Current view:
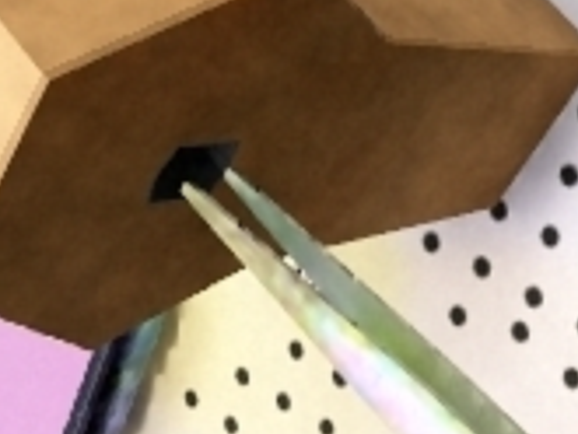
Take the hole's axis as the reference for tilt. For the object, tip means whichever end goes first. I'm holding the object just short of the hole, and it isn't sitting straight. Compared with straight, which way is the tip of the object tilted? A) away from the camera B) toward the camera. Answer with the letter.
B
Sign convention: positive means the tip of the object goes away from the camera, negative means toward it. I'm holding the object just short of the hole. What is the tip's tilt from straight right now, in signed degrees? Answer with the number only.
-6
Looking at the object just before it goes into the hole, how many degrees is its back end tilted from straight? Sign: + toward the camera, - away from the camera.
-6°
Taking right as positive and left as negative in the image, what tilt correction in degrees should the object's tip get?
5°
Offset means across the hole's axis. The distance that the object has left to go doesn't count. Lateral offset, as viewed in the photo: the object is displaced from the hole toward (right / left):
Right
